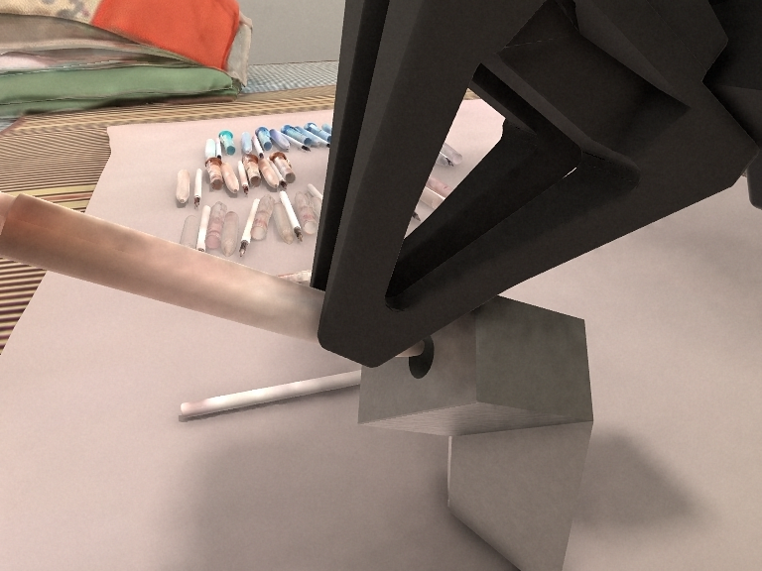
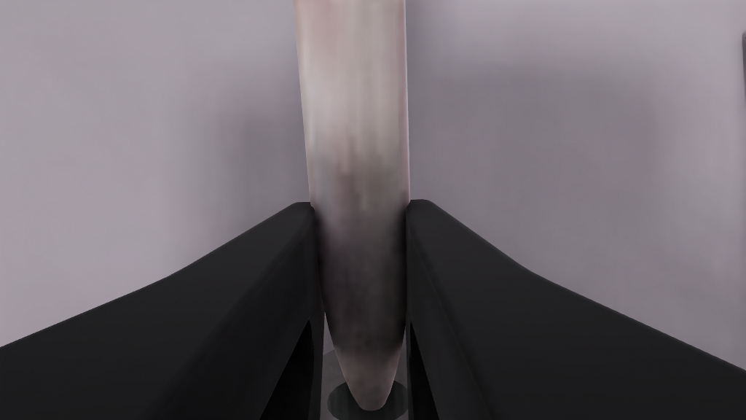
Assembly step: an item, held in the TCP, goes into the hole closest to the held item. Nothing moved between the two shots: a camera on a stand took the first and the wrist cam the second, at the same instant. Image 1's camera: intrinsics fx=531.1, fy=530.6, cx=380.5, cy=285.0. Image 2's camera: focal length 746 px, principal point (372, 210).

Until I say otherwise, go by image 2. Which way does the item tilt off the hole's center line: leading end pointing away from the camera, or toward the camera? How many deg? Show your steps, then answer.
Leading end at (371, 401)
30 mm back along its center line: (359, 179)
If it were straight, that would be at (357, 172)
The difference has a component of 6.3 px toward the camera
At about 2.74 px/mm, that's 6.3 / 2.74 = 2.3 mm
Its tail end leans asin(2.3 / 30) = 4° that way, so its leading end points away from the camera
=> away, 4°
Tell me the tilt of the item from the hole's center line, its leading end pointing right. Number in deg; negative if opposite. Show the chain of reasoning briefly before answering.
Leading end at (371, 401)
30 mm back along its center line: (359, 179)
If it were straight, that would be at (357, 172)
The difference has a component of 0.7 px right
At about 9.11 px/mm, that's 0.7 / 9.11 = 0.1 mm
Its tail end leans asin(0.1 / 30) = 0° that way
=> 0
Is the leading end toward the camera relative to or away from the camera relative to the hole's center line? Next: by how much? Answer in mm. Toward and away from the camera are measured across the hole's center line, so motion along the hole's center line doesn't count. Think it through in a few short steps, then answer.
Image 2: leading end at (371, 401), hole at (369, 400)
Image 1: leading end at (420, 347), hole at (420, 355)
Let g be the gap along the axis, d the offset away from image 2's camera, and s the offset to the right in image 2
s ≈ 0.3 mm
In image 2 it looks -0.2 mm out along the axis: 0.83 g + 0.56 d = -0.2
In image 1 it looks -1.7 mm across the axis (down is positive): 0.91 d - 0.42 s = -1.7
Solving: g = 0.9 mm, d = -1.7 mm
=> toward, 1.7 mm
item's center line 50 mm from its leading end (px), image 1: (204, 283)
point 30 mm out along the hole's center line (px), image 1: (299, 330)
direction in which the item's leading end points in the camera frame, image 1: [0.84, 0.30, 0.45]
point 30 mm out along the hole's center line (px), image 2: (355, 175)
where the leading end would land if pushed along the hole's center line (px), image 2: (371, 408)
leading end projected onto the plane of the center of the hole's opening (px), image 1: (423, 348)
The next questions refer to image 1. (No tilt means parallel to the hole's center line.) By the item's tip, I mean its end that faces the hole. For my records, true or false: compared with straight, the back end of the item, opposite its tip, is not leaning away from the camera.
True
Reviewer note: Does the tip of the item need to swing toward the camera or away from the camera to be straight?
The tip needs to swing 2° toward the camera.
